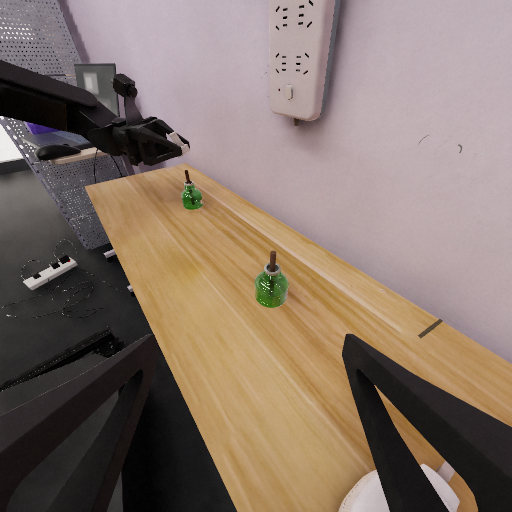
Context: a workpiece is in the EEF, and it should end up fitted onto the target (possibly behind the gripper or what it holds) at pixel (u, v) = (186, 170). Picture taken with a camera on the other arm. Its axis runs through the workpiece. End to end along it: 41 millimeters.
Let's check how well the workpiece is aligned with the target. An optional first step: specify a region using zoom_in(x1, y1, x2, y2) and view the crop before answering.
zoom_in(130, 110, 230, 210)
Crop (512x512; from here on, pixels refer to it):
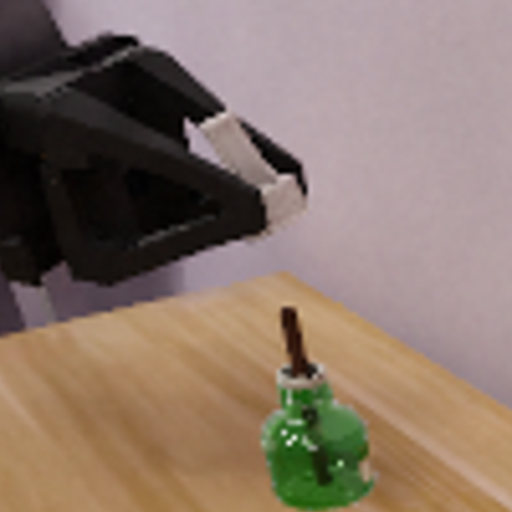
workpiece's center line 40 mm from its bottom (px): (217, 121)
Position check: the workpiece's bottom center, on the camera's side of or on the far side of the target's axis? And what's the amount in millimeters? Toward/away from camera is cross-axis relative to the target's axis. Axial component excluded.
Can't tell exactly from this view: probably between 1.0 mm to the camera's side and 24.0 mm to the far side. A closer look or another angle would help.
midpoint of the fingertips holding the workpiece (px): (284, 195)
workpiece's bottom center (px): (279, 225)
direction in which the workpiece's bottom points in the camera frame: [0.39, 0.71, 0.58]
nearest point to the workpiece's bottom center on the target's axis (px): (270, 230)
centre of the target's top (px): (287, 309)
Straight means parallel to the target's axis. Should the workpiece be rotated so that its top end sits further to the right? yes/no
yes
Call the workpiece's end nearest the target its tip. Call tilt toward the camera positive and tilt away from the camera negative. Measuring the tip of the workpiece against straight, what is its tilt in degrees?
+9°
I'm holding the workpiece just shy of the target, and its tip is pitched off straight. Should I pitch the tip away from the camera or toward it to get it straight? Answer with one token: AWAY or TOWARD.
AWAY
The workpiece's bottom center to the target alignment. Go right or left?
left
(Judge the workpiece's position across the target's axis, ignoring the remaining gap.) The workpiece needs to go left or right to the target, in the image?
Left
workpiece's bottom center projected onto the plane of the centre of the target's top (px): (296, 304)
